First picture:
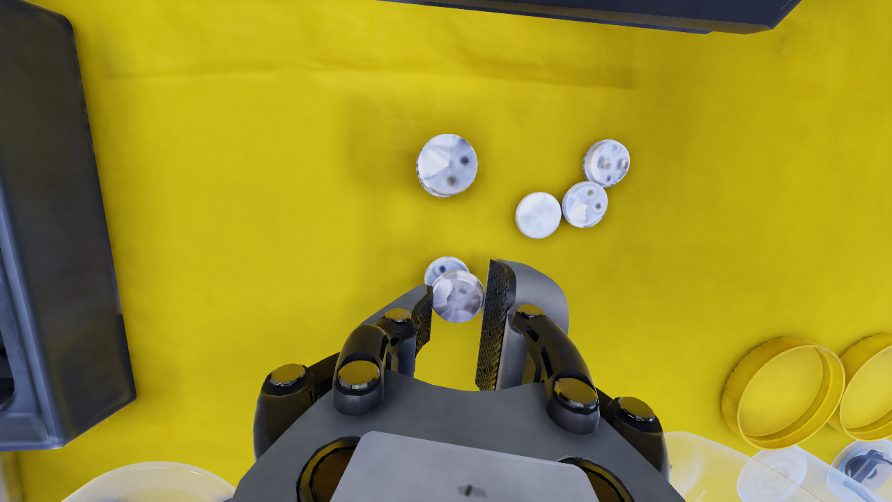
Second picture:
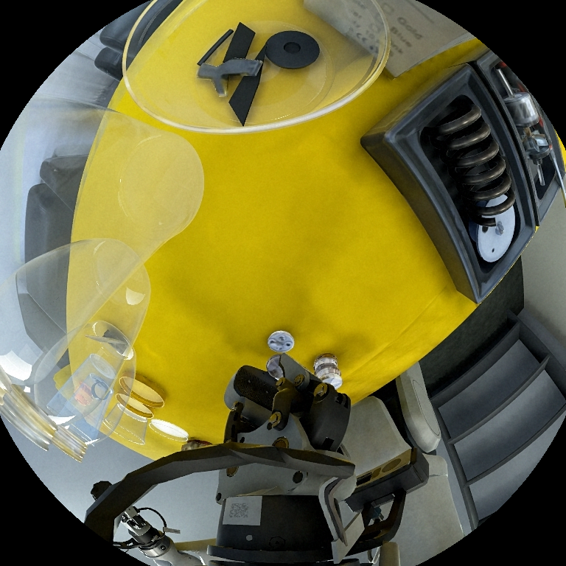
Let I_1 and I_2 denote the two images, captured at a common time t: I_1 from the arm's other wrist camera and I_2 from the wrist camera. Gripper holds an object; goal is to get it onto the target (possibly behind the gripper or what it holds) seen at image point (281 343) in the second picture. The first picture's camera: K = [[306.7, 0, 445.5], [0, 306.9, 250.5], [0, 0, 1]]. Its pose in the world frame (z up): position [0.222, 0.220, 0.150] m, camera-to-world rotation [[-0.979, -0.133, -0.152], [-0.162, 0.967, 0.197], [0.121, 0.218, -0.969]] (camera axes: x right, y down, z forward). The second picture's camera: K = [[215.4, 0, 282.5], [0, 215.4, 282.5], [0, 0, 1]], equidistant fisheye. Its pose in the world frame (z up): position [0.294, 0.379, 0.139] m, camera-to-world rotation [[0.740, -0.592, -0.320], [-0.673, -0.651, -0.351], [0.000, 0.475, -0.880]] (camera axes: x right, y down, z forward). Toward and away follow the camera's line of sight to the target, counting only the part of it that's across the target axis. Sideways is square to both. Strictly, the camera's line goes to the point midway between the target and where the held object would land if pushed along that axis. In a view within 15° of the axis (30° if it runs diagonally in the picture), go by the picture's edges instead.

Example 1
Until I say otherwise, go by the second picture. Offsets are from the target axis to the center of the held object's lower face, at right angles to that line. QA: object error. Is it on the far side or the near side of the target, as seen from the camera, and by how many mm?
Far side, 1.5 mm

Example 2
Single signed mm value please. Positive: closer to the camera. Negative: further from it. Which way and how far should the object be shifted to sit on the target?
1.5

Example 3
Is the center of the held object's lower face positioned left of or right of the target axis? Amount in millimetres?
0.0 mm

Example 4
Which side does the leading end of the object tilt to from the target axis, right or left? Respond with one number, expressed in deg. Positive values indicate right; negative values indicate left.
-1

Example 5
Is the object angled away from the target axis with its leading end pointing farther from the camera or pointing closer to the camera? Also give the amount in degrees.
farther, 10°

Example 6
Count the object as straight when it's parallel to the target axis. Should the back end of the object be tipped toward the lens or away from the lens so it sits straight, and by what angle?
Away from the lens, 10°
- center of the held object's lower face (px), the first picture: (457, 294)
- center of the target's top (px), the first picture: (447, 280)
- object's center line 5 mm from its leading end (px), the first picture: (457, 299)
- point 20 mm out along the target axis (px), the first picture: (453, 292)
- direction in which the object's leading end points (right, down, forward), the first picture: [0.03, -0.31, 0.95]
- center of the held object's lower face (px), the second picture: (280, 364)
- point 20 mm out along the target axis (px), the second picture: (280, 358)
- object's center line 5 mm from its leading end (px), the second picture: (280, 368)
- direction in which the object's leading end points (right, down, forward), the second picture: [-0.02, -0.31, 0.95]
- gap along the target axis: 25.8 mm
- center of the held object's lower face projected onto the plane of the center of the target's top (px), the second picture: (281, 344)
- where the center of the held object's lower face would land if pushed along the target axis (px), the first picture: (450, 278)

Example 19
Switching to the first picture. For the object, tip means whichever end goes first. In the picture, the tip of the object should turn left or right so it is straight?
left

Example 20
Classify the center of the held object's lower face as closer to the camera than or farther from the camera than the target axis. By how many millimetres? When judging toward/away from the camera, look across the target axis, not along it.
closer, 0.4 mm
